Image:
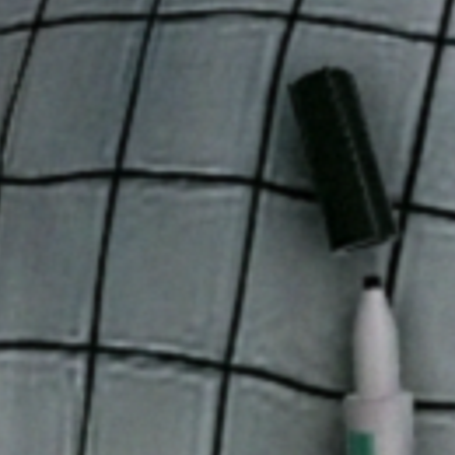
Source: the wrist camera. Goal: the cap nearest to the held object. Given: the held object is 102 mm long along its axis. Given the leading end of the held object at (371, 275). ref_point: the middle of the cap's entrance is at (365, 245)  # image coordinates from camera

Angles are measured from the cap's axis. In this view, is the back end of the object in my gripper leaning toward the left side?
Yes
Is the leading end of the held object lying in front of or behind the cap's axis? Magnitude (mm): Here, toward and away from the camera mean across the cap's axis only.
Hard to tell from this view: probably between 14.0 mm in front and 14.0 mm behind. I'd look again from closer, or from another side.
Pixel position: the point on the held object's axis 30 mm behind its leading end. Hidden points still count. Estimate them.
(378, 406)
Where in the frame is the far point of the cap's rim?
(366, 248)
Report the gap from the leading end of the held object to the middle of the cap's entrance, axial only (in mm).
7.0 mm
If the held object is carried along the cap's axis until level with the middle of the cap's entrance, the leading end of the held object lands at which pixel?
(363, 246)
